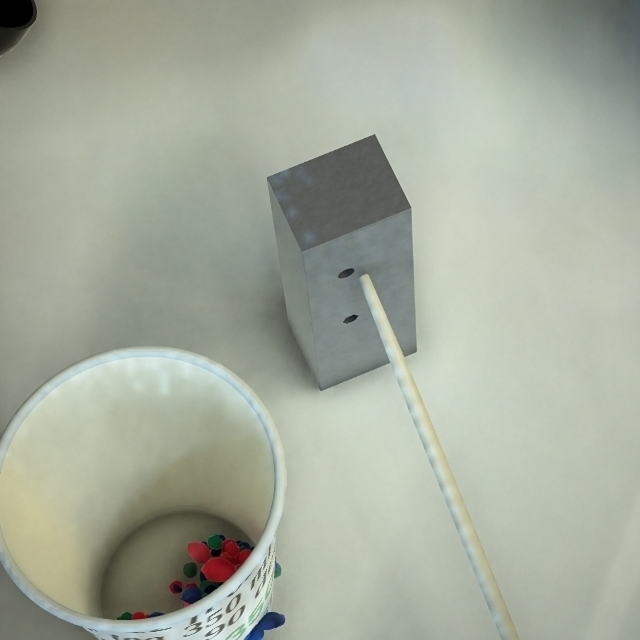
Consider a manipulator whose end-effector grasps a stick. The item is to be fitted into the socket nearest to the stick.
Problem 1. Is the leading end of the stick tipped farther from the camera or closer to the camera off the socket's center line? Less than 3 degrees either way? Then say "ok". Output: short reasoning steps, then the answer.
Leading end at [363, 275]
50 mm back along its center line: [421, 419]
If it were straight, that would be at [427, 410]
The difference has a component of 7.1 px farther from the camera
At about 1.12 px/mm, that's 7.1 / 1.12 = 6.3 mm
Its tail end leans asin(6.3 / 50) = 7° that way, so its leading end points closer to the camera
Answer: Closer
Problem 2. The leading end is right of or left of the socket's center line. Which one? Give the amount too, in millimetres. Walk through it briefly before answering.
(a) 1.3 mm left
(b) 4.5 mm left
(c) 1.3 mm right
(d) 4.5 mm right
Leading end at [363, 275], socket at [346, 273]
Gap along the axis ≈ 1.4 mm
Pushed straight in, it lands at [361, 272]
Its miss has a component of 14.4 px right
Scale that way ≈ 3.18 px/mm
Offset = 14.4 / 3.18 = 4.5 mm
Answer: d
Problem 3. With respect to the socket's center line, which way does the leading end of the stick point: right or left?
Right
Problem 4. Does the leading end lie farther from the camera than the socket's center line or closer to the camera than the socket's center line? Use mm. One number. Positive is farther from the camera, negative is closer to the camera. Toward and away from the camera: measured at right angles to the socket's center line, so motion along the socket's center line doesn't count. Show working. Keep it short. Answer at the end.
Leading end at [363, 275], socket at [346, 273]
Gap along the axis ≈ 1.4 mm
Pushed straight in, it lands at [361, 272]
Its miss has a component of 5.5 px farther from the camera
Scale that way ≈ 1.28 px/mm
Offset = 5.5 / 1.28 = 4.3 mm
Answer: 4.3
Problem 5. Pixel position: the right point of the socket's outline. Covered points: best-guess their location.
[354, 269]
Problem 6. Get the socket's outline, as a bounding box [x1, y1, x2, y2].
[337, 268, 354, 278]
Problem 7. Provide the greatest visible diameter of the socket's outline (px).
18 px
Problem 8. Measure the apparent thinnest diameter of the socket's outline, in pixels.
7 px
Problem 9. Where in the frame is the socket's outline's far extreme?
[347, 276]
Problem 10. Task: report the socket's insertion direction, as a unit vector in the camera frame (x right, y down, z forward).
[-0.39, -0.83, 0.39]
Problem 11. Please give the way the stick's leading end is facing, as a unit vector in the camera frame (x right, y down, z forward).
[-0.36, -0.89, 0.27]
